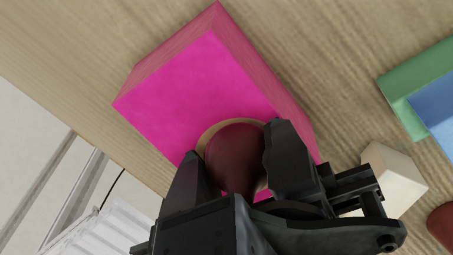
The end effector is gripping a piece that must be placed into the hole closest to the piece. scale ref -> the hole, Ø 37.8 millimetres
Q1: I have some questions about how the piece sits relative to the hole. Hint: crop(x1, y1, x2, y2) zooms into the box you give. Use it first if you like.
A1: crop(150, 70, 300, 220)
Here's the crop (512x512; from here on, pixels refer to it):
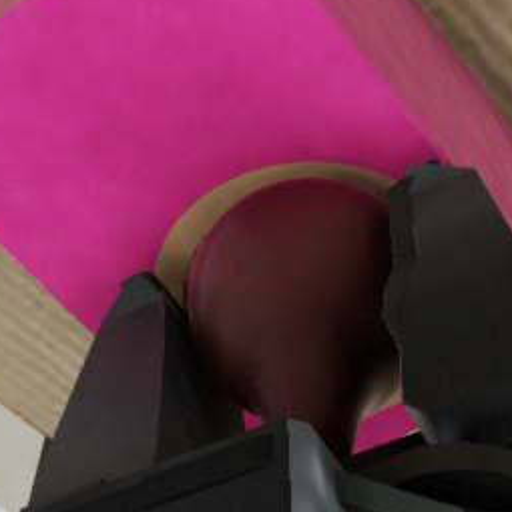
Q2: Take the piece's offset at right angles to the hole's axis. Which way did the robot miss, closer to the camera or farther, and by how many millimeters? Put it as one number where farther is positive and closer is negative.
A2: -8.7 mm
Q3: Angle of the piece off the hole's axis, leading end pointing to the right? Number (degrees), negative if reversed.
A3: -1
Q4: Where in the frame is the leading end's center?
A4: (311, 263)
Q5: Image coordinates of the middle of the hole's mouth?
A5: (312, 300)
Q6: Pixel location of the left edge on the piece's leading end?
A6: (205, 262)
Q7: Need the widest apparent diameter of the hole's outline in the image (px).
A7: 261
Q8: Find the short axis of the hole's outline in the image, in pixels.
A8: 209
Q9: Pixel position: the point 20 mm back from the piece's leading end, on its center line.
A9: (311, 353)
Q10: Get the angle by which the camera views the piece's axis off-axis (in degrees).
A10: 35
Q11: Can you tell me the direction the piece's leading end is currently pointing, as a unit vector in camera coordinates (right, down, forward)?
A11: [0.03, -0.53, 0.85]
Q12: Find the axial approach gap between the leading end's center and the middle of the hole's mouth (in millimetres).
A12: 2.9
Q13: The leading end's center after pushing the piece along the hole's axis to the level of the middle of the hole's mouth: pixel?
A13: (311, 250)
